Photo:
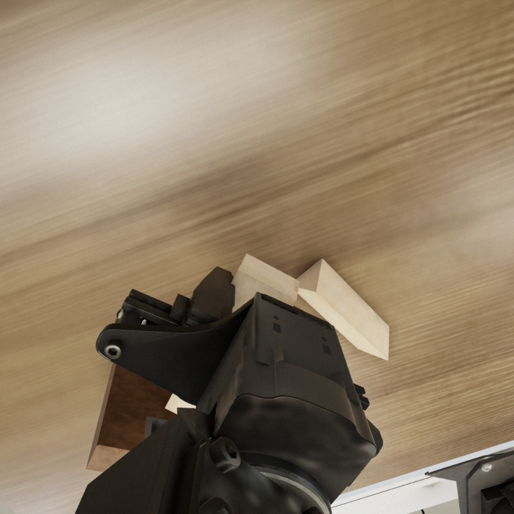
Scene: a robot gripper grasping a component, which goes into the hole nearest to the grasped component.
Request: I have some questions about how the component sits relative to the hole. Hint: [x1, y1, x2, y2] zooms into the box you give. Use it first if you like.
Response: [80, 270, 310, 500]
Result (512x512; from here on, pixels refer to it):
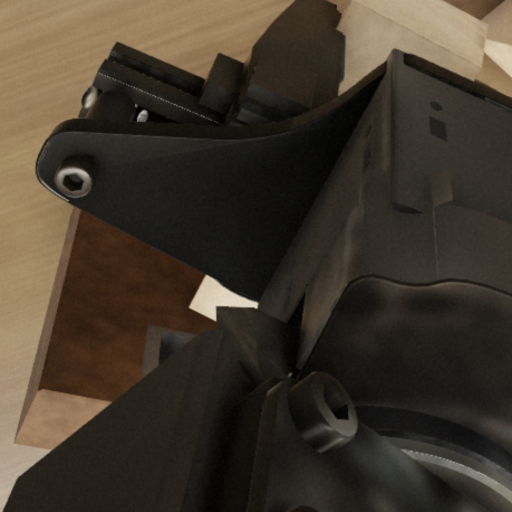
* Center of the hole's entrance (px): (227, 365)
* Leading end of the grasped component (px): (245, 331)
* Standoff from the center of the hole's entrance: 1.51 cm
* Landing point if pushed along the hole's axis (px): (221, 372)
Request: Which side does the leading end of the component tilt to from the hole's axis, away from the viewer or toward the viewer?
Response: Toward
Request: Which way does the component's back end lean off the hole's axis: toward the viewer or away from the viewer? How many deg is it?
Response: 3° away
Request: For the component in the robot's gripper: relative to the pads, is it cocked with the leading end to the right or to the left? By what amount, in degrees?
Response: 0°
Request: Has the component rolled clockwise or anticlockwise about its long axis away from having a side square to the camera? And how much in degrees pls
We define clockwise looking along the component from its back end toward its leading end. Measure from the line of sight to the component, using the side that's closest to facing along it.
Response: 6° anticlockwise
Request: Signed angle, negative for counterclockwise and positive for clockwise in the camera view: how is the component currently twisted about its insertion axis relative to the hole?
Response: 18°
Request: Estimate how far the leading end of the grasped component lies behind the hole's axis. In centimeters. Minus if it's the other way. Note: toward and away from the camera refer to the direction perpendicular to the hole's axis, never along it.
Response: -0.29
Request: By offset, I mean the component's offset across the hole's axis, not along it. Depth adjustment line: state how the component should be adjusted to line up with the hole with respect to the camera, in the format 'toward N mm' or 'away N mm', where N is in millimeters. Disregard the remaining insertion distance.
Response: away 2.9 mm
